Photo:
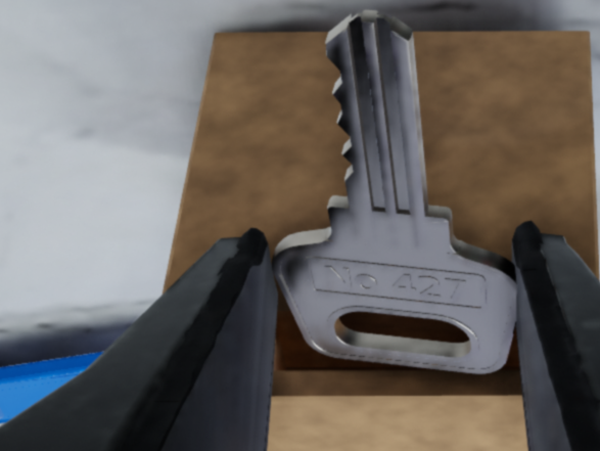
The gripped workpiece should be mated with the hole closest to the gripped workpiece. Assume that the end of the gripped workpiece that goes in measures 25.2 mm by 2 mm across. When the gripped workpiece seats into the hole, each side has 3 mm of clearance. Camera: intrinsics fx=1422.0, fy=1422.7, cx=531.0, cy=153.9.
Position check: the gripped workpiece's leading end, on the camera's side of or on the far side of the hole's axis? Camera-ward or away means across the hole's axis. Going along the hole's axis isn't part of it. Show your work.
Leading end at (407, 359), hole at (401, 339)
Gap along the axis ≈ 1.9 mm
Pushed straight in, it lands at (409, 369)
Its miss has a component of 30.1 px towards the camera
Scale that way ≈ 7.56 px/mm
Offset = 30.1 / 7.56 = 4.0 mm
=> Camera's side
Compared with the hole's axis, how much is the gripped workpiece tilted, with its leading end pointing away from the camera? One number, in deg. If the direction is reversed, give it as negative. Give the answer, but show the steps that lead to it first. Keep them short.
If it were straight, the gripped workpiece would be seen about 32° from end-on
It's seen about 34° from end-on
Its rear end leans 34 - 32 = 2° away from the camera, so its leading end points towards the camera
=> -2
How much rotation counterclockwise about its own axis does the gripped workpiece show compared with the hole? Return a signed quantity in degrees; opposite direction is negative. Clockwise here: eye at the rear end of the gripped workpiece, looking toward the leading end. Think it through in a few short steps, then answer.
Across its leading end, its midline runs from (315, 349) to (501, 370)
Matched to the hole, that would run from (313, 360) to (502, 359)
So it's rolled about 8° clockwise
=> -8
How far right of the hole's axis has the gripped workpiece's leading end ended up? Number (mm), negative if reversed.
+0.4
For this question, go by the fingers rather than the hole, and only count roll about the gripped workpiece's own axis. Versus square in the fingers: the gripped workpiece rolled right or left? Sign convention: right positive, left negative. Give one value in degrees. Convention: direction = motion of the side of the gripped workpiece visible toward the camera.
-11
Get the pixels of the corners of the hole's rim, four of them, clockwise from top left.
(268, 310), (539, 309), (539, 369), (259, 370)
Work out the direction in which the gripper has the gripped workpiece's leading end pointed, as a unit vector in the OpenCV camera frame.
[0.00, 0.67, 0.75]
